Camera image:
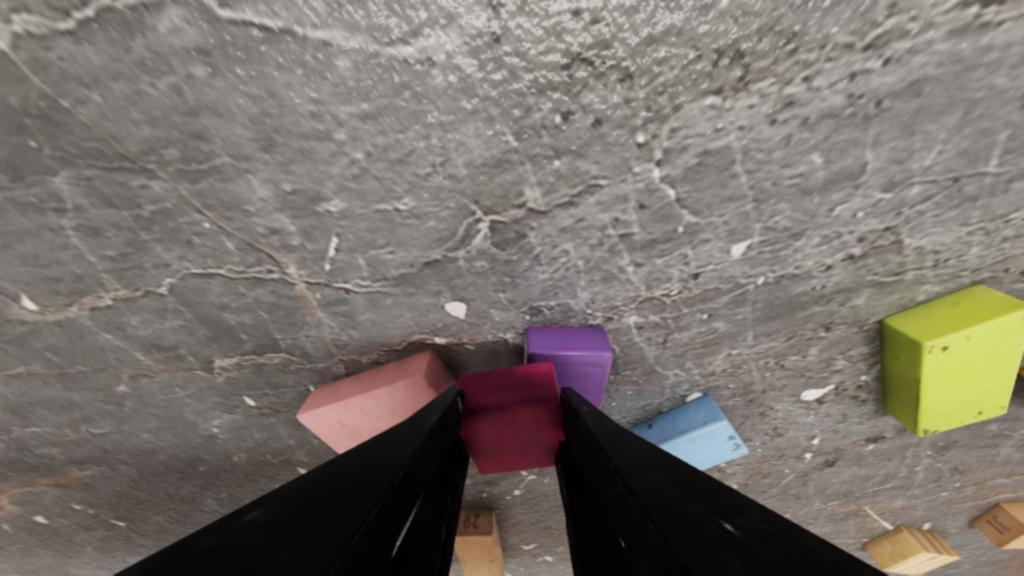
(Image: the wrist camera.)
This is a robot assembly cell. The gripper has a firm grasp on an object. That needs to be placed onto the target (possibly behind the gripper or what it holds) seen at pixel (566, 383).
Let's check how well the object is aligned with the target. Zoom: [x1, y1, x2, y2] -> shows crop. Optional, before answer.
[310, 170, 640, 500]
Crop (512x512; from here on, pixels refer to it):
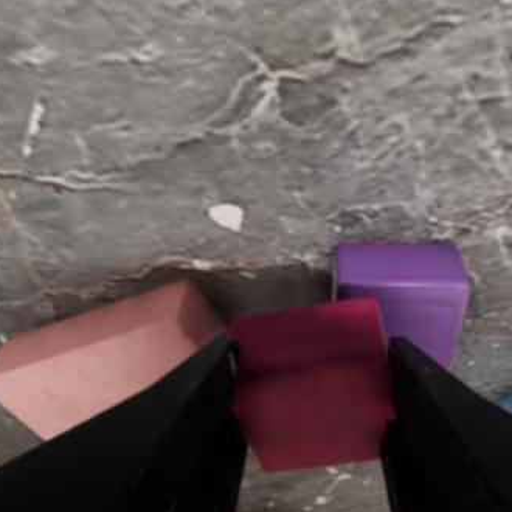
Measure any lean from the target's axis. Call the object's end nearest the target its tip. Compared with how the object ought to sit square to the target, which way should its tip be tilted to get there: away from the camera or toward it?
Toward it
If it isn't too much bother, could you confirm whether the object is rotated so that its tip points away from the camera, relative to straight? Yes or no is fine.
Yes
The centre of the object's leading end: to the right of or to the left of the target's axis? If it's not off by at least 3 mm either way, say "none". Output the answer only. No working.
left
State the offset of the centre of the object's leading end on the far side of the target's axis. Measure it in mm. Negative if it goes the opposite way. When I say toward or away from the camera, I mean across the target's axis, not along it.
-5
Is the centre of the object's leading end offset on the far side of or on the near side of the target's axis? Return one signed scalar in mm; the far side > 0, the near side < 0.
-5
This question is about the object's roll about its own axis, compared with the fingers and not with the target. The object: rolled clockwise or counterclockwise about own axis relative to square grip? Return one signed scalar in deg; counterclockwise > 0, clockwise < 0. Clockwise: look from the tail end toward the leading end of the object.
+12.2
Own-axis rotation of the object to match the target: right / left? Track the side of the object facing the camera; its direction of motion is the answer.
right
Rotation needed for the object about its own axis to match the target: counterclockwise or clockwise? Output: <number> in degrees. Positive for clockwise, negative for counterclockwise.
+13.3
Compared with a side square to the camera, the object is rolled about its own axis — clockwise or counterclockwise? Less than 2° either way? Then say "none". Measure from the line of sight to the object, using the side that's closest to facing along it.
counterclockwise
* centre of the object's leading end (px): [317, 356]
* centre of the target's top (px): [398, 330]
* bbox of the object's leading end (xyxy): [230, 292, 396, 411]
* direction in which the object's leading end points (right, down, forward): [0.00, -0.48, 0.88]
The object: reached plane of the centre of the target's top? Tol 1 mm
no
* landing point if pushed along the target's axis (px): [317, 321]
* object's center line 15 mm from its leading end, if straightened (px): [318, 421]
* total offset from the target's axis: 19 mm
